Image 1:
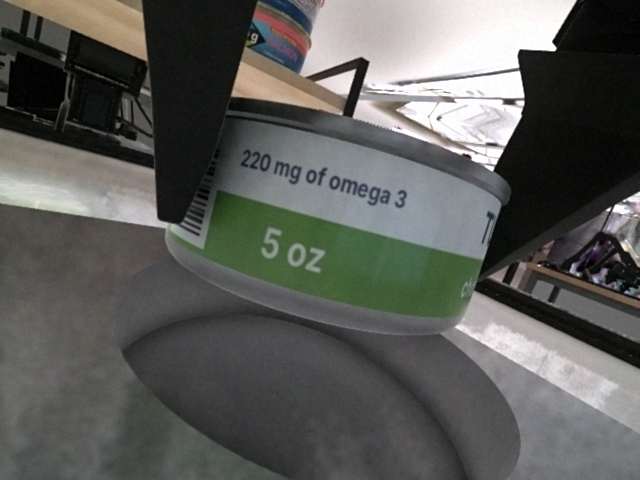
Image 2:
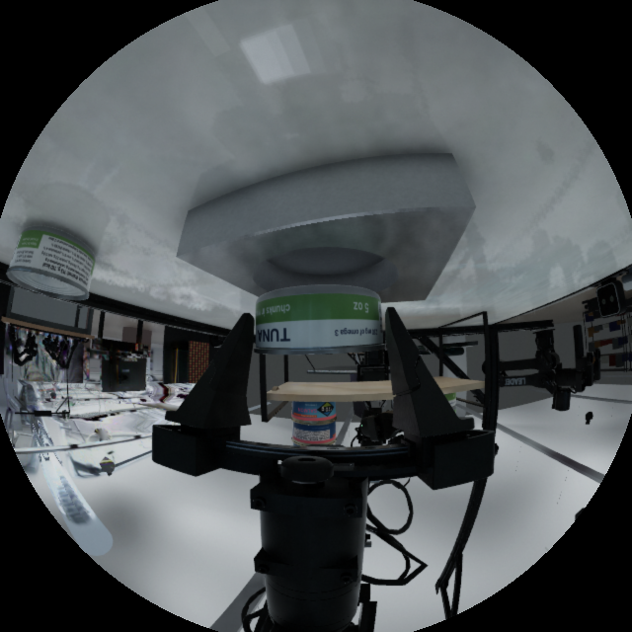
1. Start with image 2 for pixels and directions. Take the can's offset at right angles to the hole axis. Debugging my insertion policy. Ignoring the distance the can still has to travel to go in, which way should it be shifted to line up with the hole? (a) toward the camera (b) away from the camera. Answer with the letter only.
a
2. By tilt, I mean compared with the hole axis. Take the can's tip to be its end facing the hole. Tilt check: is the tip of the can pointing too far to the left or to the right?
left
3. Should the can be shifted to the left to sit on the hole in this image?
No
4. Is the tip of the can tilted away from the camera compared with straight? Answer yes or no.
no
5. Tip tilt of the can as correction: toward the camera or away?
As correction, the tip should be tilted 5° away from the camera.
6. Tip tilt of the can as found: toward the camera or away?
As found, the tip is tilted 5° toward the camera.
